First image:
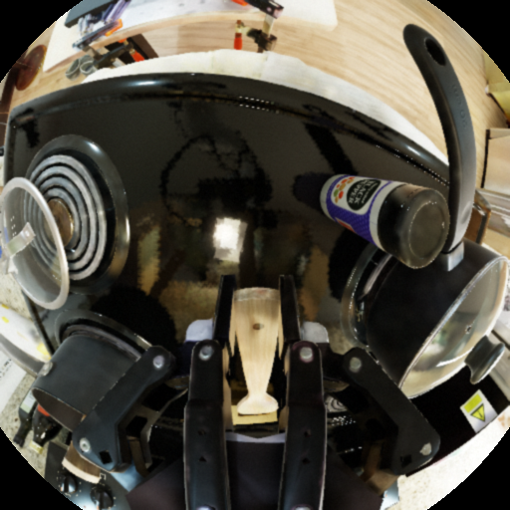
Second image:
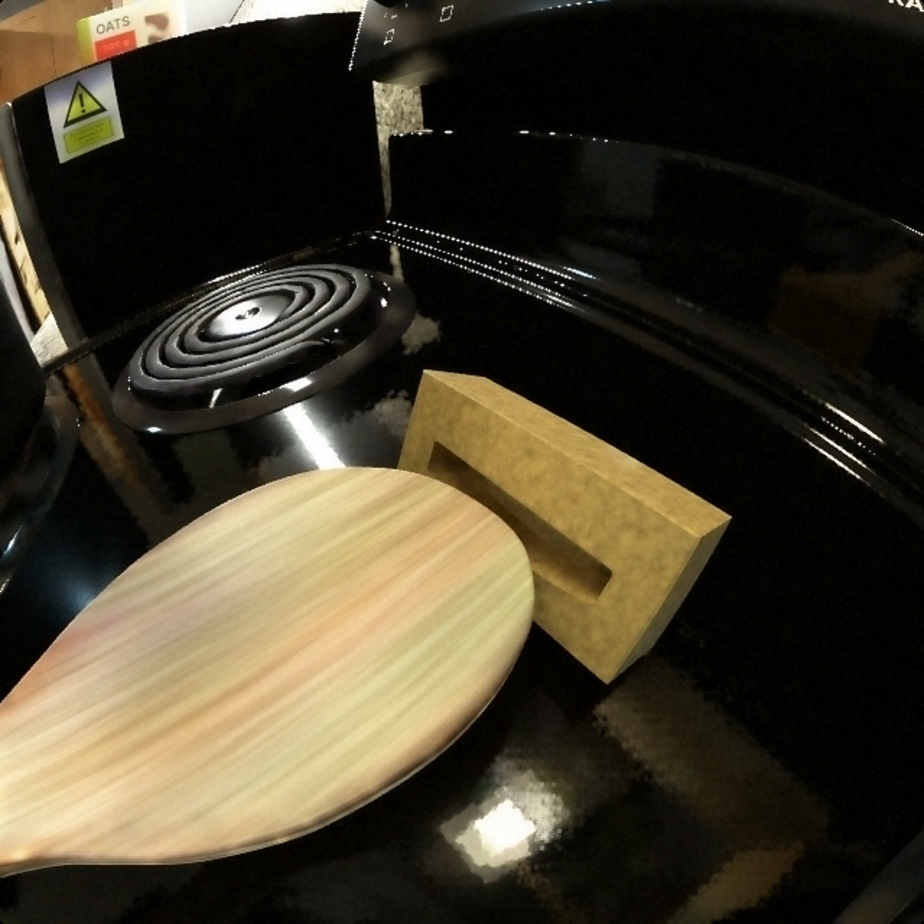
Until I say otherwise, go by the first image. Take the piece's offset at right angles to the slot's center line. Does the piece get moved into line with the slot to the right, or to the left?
left

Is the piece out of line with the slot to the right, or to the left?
right

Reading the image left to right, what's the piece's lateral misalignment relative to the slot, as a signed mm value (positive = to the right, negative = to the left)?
+5.4 mm

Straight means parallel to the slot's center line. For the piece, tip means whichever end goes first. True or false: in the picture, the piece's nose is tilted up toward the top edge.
False

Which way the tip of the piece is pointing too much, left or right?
It points too much to the right.

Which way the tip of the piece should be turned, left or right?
It should be turned to the left.

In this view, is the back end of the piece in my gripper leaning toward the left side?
Yes
